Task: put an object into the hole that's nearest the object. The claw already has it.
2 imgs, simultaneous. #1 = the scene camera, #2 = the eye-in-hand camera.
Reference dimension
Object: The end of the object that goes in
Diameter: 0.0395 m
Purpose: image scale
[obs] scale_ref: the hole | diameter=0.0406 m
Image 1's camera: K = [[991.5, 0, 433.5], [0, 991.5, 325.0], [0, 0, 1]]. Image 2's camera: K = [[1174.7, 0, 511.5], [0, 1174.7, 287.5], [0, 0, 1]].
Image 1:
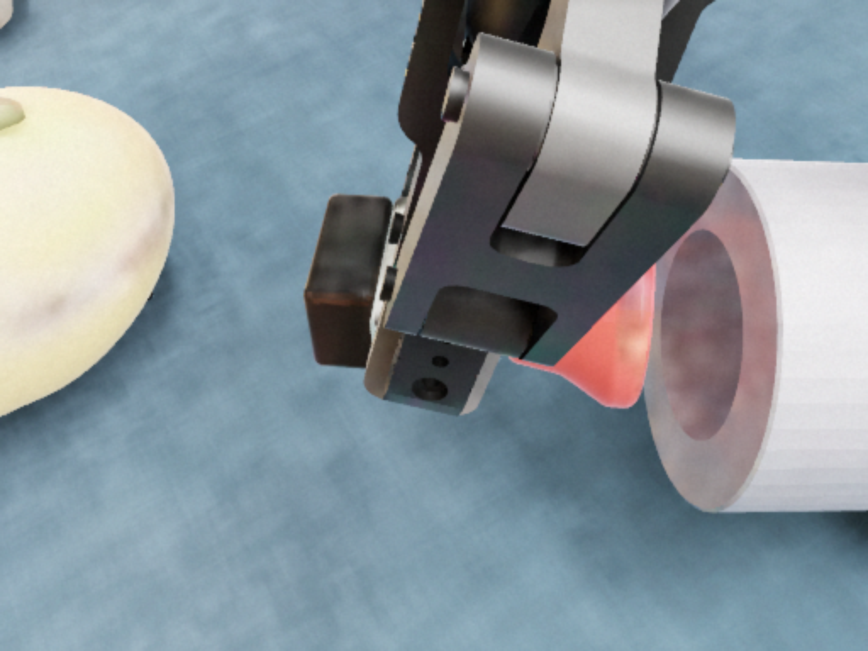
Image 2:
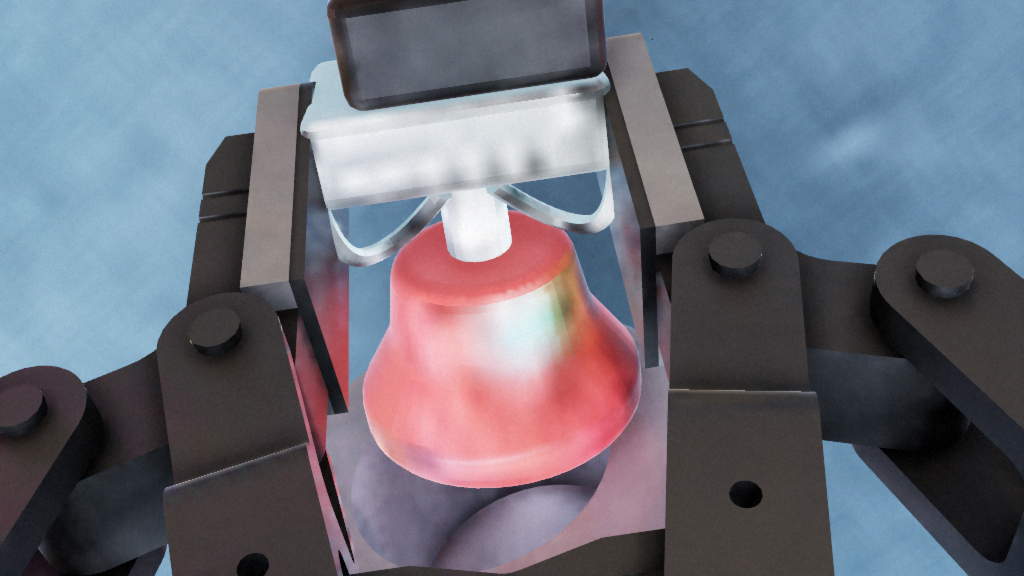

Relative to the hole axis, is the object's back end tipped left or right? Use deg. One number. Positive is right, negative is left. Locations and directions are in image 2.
12
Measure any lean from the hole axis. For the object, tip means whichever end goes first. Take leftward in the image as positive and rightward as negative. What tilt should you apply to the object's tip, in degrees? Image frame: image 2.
-12°
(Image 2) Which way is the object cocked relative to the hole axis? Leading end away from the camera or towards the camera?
Towards
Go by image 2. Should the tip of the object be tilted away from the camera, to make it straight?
Yes
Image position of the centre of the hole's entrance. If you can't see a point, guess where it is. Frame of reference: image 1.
(697, 335)
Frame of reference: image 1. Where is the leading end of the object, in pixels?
(641, 308)
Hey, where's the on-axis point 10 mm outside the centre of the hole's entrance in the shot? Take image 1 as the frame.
(647, 334)
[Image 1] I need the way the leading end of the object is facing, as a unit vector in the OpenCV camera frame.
[0.99, 0.06, -0.09]
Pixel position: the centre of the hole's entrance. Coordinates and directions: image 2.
(478, 460)
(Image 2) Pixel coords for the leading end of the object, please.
(505, 402)
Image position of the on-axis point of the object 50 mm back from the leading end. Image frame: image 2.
(452, 78)
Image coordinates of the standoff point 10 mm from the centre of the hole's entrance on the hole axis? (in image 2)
(457, 415)
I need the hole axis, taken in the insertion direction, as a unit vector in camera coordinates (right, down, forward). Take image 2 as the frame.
[0.29, 0.74, 0.61]
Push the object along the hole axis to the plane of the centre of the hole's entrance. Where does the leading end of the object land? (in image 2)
(524, 445)
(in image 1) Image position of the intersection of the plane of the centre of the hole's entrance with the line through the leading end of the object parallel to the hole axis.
(687, 309)
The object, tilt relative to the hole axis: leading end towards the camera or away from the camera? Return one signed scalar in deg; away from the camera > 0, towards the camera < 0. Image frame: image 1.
-12
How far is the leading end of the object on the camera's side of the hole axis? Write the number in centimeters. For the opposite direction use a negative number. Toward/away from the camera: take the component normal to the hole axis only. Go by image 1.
-0.51
